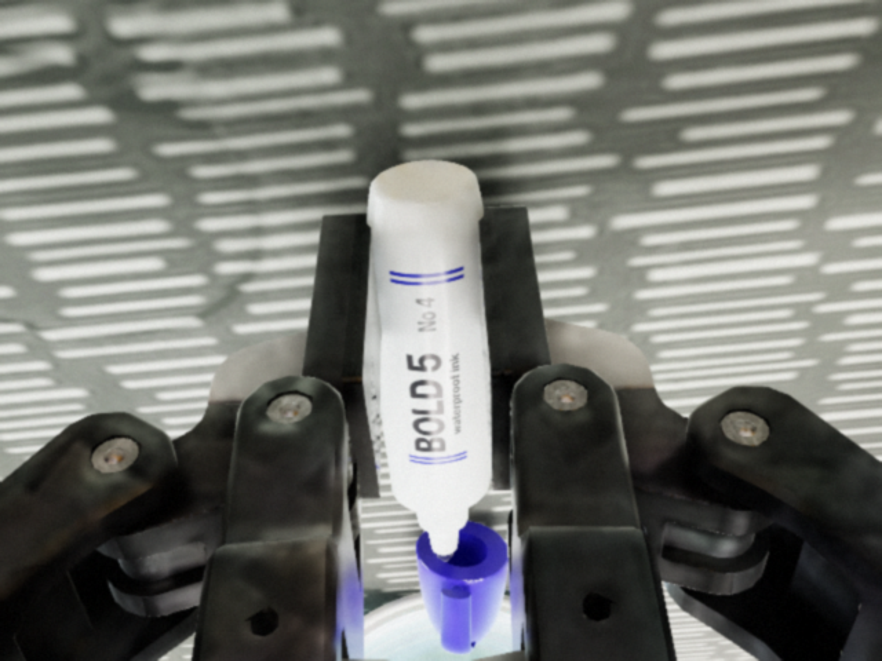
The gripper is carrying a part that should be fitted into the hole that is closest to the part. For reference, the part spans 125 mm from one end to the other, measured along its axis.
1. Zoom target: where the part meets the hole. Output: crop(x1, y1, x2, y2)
crop(350, 480, 510, 640)
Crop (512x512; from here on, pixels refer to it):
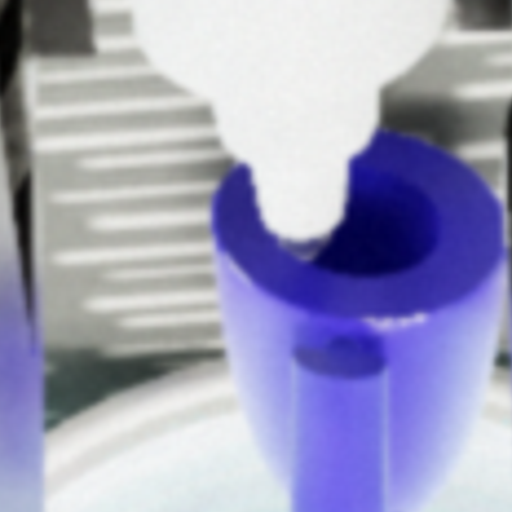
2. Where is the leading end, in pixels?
(305, 255)
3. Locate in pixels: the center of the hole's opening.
(359, 222)
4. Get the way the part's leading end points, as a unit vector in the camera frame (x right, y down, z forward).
[0.03, 0.61, 0.79]
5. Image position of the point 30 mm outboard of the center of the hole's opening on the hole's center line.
(358, 22)
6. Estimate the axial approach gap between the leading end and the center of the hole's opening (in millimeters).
1 mm
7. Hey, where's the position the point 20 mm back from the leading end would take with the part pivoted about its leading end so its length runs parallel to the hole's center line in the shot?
(300, 127)
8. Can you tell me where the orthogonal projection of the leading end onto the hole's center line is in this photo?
(359, 218)
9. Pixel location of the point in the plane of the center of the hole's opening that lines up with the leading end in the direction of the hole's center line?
(305, 259)
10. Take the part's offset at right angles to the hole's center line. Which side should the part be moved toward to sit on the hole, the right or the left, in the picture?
right
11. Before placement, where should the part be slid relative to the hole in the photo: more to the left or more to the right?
It should be slid more to the right.
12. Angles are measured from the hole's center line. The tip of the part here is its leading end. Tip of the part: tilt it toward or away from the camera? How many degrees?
Toward, 2°
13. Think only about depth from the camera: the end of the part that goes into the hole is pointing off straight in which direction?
Away from the camera
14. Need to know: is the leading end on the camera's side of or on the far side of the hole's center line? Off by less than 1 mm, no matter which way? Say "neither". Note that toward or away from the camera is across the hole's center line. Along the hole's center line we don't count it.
Camera's side
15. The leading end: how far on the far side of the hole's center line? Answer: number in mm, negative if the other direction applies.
-3
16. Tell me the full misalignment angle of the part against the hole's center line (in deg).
2°
